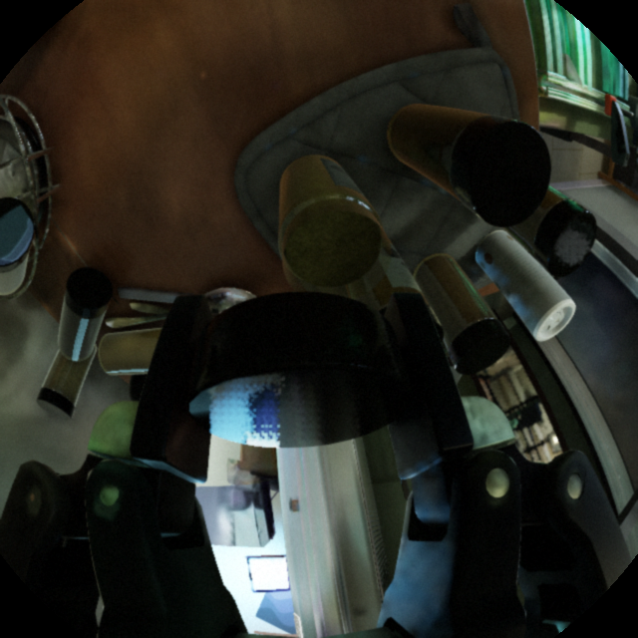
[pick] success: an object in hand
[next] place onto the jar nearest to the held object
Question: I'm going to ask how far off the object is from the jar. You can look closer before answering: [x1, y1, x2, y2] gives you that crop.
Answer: [40, 130, 420, 510]
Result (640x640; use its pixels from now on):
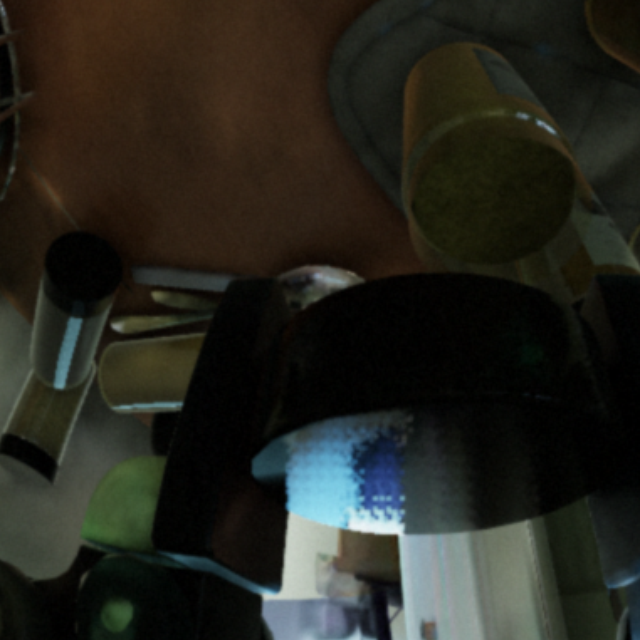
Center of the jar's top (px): (496, 201)
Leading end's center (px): (433, 393)
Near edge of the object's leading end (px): (388, 274)
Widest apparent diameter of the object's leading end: 338 px
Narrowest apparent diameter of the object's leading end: 188 px
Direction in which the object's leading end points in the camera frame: [-0.10, -0.76, 0.64]
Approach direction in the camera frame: [-0.11, -0.71, 0.69]
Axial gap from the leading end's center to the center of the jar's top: 54.8 mm
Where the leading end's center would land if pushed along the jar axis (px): (421, 184)
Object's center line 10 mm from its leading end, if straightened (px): (439, 461)
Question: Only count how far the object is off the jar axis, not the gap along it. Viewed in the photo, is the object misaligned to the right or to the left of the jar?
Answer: Left
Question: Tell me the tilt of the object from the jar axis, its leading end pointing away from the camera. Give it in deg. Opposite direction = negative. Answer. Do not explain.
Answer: -4
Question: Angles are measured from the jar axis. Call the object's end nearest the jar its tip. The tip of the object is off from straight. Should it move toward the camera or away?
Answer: away
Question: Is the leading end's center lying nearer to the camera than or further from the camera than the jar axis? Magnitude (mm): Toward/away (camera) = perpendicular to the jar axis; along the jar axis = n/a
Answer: Nearer, 8.0 mm
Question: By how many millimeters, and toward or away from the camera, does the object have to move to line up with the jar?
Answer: 8.0 mm away from the camera.
